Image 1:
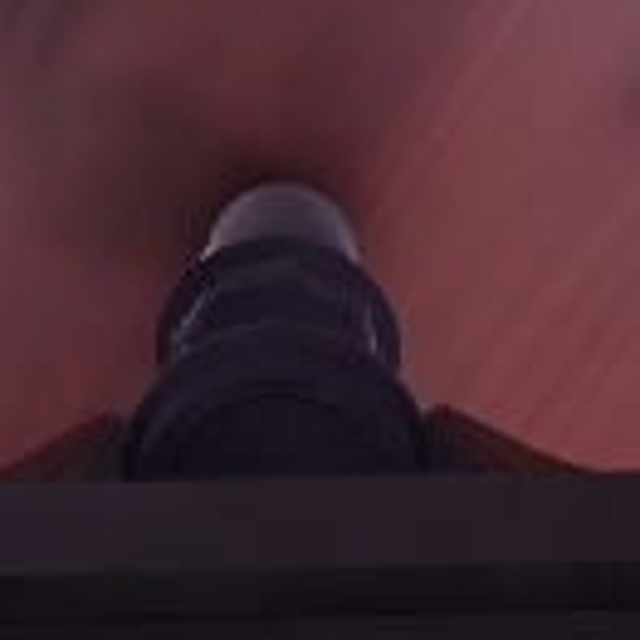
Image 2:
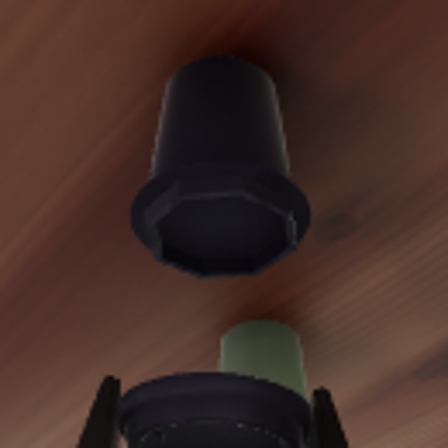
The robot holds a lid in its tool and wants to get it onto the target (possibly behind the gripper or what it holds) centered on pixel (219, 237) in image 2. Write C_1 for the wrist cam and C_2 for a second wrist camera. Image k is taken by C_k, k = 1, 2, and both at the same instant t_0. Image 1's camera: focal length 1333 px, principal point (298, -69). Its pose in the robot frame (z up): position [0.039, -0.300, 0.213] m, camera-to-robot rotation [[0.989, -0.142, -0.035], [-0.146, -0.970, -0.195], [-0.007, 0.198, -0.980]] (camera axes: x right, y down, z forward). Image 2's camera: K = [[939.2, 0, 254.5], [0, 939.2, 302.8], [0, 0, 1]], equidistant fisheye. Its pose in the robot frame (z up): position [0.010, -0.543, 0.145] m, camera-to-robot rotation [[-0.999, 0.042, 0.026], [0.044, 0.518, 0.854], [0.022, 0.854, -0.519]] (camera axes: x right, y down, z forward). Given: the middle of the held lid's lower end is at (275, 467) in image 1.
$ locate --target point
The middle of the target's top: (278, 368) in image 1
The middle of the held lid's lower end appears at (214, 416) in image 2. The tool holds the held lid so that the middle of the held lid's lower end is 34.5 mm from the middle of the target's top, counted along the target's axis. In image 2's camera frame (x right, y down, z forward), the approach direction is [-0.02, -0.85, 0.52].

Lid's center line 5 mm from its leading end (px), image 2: (213, 441)
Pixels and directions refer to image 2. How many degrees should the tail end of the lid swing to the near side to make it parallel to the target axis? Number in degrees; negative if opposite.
0
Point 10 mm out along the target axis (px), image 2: (219, 281)
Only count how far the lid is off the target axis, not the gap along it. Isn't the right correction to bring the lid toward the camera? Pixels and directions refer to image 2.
Yes
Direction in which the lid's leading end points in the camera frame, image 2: [0.01, -0.86, 0.52]
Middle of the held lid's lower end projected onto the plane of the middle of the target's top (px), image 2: (214, 258)
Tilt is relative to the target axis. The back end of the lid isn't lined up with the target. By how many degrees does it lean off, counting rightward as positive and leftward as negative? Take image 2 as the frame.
-2°
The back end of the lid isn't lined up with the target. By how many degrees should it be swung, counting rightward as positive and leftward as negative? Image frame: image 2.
+2°
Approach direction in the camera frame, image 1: [0.01, -0.20, 0.98]
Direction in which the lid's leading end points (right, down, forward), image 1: [-0.03, -0.19, 0.98]
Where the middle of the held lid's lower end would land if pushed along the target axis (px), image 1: (281, 321)
